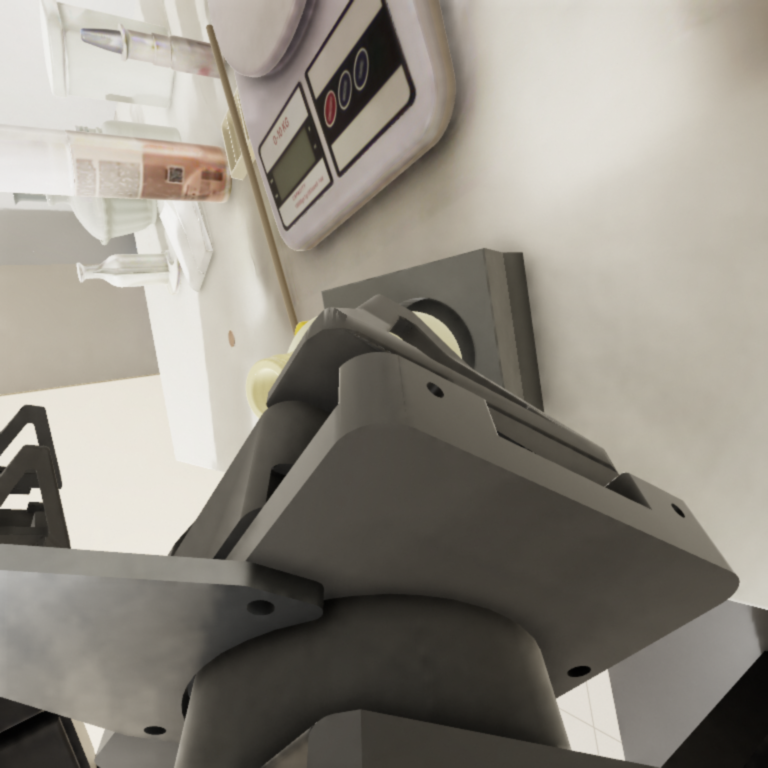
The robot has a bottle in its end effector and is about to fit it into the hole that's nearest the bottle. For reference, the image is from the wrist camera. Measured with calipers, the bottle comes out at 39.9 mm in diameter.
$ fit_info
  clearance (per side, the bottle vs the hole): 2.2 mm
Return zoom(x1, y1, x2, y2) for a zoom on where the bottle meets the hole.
zoom(140, 150, 500, 510)
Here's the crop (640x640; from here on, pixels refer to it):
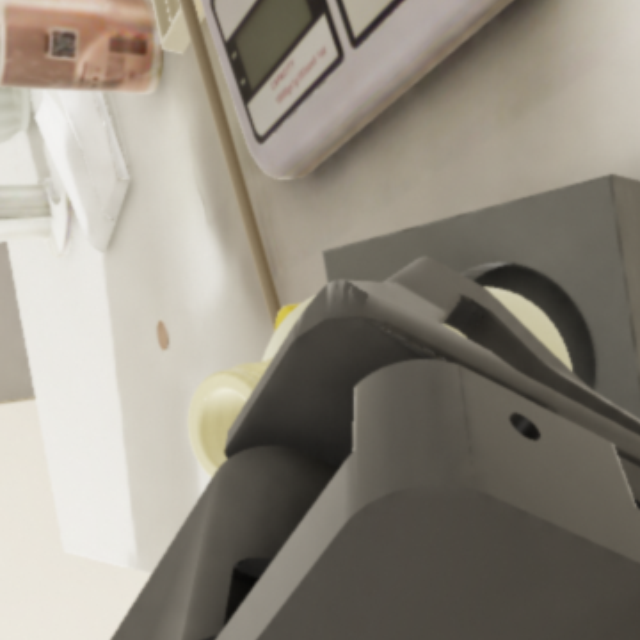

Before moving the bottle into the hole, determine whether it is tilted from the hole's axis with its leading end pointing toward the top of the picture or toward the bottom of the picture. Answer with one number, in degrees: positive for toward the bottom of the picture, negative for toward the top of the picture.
1

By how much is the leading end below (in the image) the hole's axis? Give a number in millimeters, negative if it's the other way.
3.1

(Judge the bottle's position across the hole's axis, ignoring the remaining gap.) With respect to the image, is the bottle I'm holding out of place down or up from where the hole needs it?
down

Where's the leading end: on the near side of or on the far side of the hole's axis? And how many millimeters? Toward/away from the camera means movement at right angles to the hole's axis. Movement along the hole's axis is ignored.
near side, 0.5 mm
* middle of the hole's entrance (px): [498, 367]
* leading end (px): [490, 383]
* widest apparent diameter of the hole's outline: 206 px
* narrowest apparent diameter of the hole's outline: 181 px
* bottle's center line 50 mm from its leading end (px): [336, 411]
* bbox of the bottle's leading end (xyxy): [413, 289, 576, 476]
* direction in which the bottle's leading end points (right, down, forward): [0.55, -0.12, 0.82]
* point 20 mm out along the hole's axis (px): [450, 376]
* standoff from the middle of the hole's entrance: 6.0 mm
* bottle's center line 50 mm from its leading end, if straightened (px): [341, 416]
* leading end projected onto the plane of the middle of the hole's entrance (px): [503, 380]
